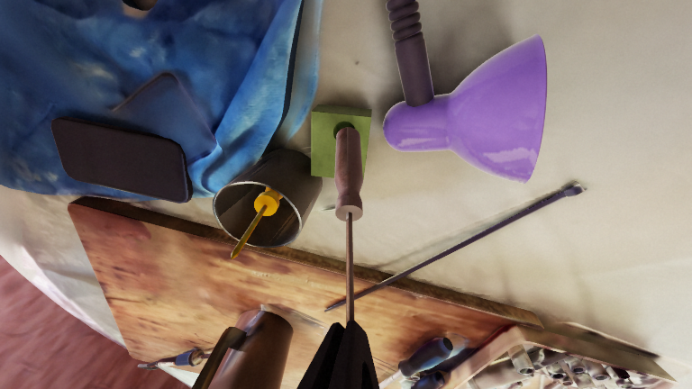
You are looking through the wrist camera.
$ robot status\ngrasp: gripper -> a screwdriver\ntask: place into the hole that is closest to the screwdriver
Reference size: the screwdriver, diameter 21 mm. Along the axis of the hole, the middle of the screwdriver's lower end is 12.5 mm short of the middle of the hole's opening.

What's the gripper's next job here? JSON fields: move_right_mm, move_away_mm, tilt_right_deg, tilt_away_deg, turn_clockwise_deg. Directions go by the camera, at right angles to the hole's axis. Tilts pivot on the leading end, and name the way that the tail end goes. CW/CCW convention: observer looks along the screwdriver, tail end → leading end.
{"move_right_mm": -3.6, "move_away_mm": 3.3, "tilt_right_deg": -11, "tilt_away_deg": -16, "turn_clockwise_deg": 0}
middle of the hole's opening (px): [344, 133]
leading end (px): [348, 134]
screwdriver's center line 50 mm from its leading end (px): [348, 174]
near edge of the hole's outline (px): [348, 121]
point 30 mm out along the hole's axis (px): [341, 143]
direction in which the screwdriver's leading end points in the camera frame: [0.00, -0.75, 0.66]
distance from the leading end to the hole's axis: 4.9 mm
